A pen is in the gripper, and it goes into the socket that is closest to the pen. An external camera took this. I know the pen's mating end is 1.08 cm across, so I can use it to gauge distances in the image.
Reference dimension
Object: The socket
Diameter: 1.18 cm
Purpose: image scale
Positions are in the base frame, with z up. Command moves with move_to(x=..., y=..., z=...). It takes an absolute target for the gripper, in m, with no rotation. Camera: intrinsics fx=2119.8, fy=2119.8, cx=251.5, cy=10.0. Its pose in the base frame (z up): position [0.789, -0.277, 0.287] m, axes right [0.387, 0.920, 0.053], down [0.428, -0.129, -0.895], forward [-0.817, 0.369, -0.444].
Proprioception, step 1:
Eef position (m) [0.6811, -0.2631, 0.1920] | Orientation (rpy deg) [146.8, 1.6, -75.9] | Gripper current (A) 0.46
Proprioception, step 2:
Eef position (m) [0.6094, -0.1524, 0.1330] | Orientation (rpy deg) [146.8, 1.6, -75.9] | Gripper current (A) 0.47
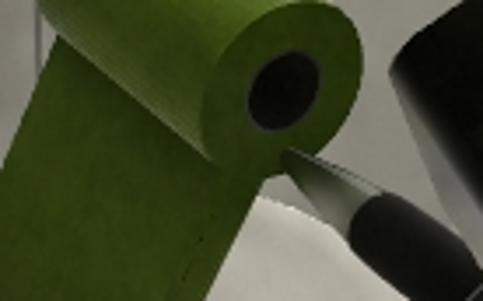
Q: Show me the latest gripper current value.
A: 0.47 A

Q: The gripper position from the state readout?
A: [0.6094, -0.1524, 0.1330]

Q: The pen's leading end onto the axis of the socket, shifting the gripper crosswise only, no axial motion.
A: move_to(x=0.6094, y=-0.1526, z=0.1427)
